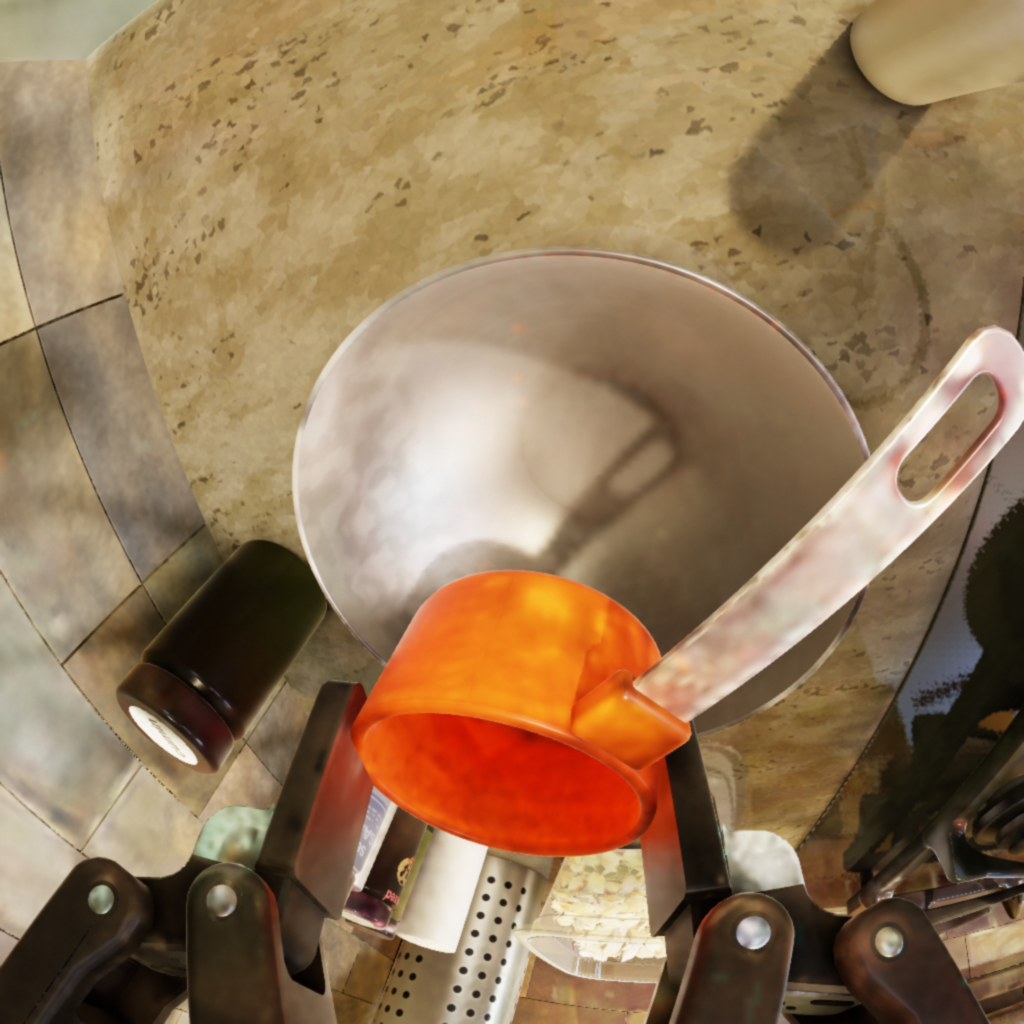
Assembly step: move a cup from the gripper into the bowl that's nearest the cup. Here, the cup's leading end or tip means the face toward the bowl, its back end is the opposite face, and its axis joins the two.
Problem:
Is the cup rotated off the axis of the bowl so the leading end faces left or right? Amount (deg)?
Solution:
0°

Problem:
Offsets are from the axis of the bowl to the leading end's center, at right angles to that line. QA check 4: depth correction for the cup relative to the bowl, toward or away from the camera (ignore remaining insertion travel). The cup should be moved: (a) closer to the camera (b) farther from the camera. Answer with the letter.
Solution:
a

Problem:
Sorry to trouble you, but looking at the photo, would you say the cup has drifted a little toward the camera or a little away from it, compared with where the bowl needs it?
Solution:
away
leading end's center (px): [536, 660]
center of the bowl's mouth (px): [566, 579]
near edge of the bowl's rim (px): [640, 263]
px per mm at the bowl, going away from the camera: 3.9
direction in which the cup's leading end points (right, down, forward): [0.24, -0.54, 0.80]
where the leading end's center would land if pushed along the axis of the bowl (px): [544, 631]
